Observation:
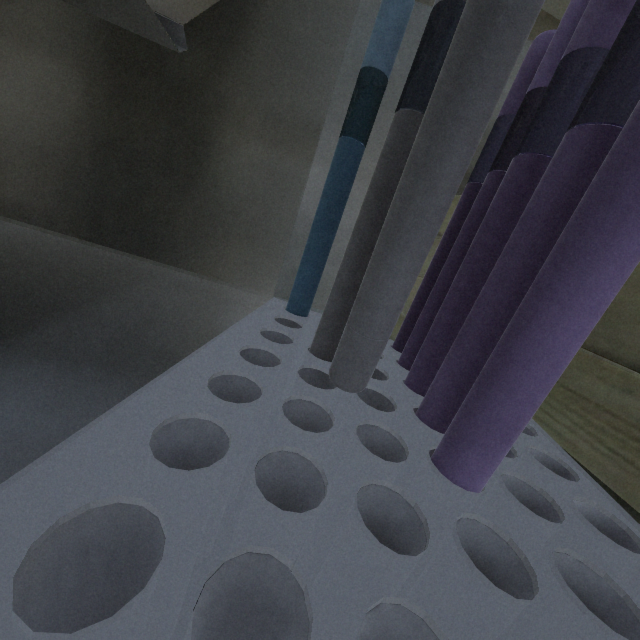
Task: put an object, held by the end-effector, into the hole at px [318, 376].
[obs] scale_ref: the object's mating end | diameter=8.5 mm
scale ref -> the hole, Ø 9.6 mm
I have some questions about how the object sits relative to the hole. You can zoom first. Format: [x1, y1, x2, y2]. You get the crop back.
[250, 260, 450, 460]
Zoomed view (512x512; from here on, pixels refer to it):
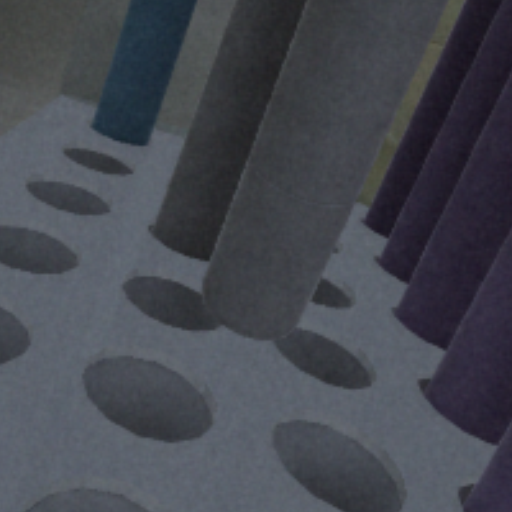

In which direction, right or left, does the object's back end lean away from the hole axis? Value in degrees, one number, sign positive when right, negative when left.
0

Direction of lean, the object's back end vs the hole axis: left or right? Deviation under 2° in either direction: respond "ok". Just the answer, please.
ok

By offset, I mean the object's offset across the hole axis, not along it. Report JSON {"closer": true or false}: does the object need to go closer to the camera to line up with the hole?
{"closer": false}

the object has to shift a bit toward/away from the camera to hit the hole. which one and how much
away, 2.0 mm

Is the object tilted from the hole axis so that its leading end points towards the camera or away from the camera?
Away
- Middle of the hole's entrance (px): x=175, y=297
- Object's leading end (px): x=246, y=311
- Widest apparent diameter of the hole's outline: 111 px
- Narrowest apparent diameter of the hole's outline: 53 px
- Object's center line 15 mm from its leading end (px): x=311, y=154
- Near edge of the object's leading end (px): x=237, y=342
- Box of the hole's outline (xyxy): [123, 267, 227, 331]
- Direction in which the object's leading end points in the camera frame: [-0.28, 0.87, 0.41]
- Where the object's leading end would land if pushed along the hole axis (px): x=236, y=335
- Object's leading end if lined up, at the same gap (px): x=183, y=273
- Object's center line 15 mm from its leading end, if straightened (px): x=314, y=147
